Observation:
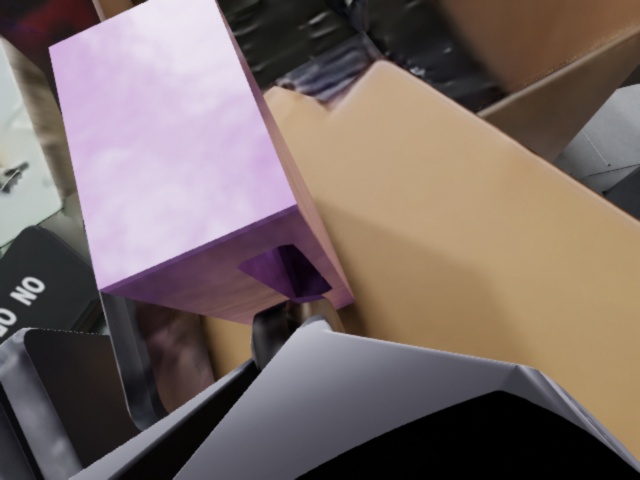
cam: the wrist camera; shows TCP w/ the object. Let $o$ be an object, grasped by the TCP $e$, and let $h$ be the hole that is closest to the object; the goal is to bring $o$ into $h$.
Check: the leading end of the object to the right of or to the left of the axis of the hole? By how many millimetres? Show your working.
Leading end at (293, 301), hole at (296, 280)
Gap along the axis ≈ 4.8 mm
Pushed straight in, it lands at (287, 285)
Its miss has a component of 9.6 px to the left
Scale that way ≈ 3.64 px/mm
Offset = 9.6 / 3.64 = 2.6 mm
=> left, 2.6 mm
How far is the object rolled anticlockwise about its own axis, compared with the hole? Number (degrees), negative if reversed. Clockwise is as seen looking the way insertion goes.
4
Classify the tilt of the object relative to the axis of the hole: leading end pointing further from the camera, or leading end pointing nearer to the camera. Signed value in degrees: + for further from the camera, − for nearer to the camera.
-9
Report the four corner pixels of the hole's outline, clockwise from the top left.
(232, 266), (292, 240), (333, 289), (298, 304)
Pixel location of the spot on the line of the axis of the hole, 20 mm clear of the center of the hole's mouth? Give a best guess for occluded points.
(322, 350)
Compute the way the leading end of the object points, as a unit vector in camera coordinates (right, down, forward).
[-0.39, -0.91, 0.16]
